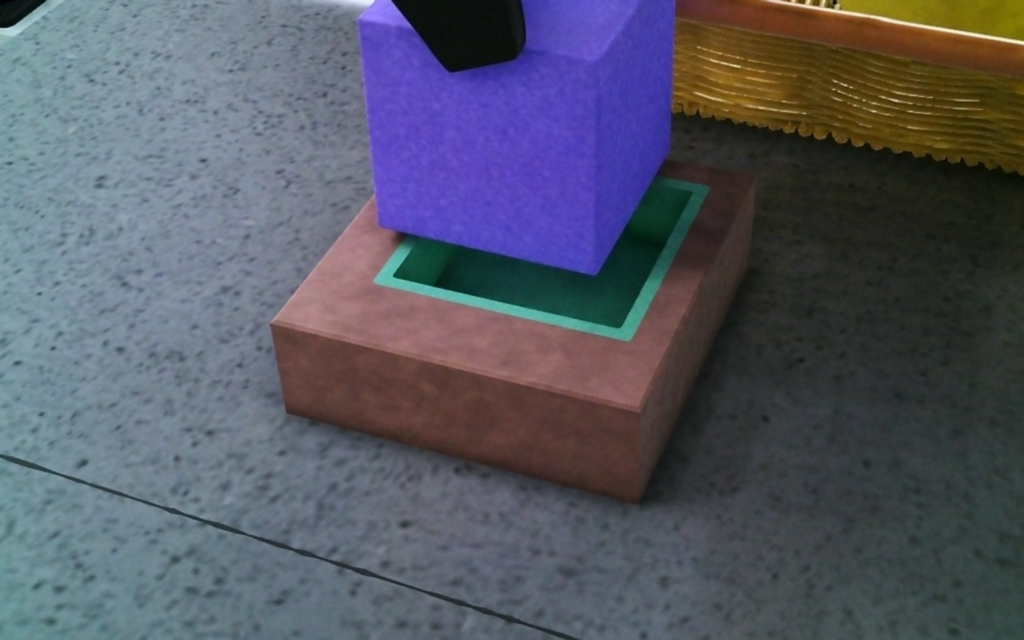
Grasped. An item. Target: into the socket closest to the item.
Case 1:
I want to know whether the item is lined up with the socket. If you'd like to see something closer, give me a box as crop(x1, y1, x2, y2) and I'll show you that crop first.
crop(220, 0, 800, 580)
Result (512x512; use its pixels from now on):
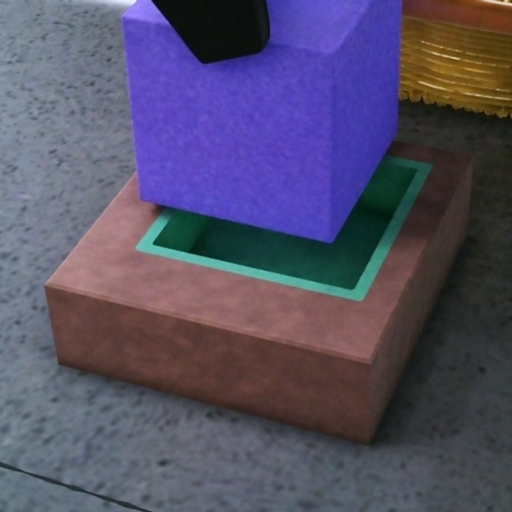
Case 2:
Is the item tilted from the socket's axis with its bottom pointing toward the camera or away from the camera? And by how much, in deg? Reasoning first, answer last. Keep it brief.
If it were straight, the item would be seen about 55° from end-on
It's seen about 55° from end-on
Its back end leans 55 - 55 = 0°
Final answer: 0 degrees
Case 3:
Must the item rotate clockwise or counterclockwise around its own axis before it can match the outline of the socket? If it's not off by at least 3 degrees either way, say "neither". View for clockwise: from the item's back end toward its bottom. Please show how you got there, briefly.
Across its bottom, its midline runs from (181, 147) to (367, 186)
Matched to the socket, that would run from (181, 147) to (367, 186)
So it's rolled about 0°
Final answer: neither
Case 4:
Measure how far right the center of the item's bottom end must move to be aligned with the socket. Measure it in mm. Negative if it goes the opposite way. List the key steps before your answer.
Bottom at (272, 166), socket at (289, 205)
Gap along the axis ≈ 3.6 mm
Pushed straight in, it lands at (272, 176)
Its miss has a component of 15.4 px left
Scale that way ≈ 3.41 px/mm
Offset = 15.4 / 3.41 = 4.5 mm
Final answer: 4.5
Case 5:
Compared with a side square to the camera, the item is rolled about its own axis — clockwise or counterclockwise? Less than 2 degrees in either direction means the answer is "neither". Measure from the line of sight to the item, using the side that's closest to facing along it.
clockwise
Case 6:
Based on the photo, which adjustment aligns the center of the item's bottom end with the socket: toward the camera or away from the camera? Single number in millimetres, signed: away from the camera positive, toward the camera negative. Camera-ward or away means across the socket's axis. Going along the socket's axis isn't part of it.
-14.9
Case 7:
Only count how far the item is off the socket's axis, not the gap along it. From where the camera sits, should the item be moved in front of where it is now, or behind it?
in front
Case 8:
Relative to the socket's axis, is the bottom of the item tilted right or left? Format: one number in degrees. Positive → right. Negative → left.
-1
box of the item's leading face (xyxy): [138, 98, 398, 245]
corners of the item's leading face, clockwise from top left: (220, 98), (398, 133), (332, 245), (138, 201)
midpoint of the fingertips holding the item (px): (286, 5)
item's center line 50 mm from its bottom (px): (268, 15)
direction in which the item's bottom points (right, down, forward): [0.03, 0.77, 0.63]
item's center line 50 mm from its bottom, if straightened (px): (266, 15)
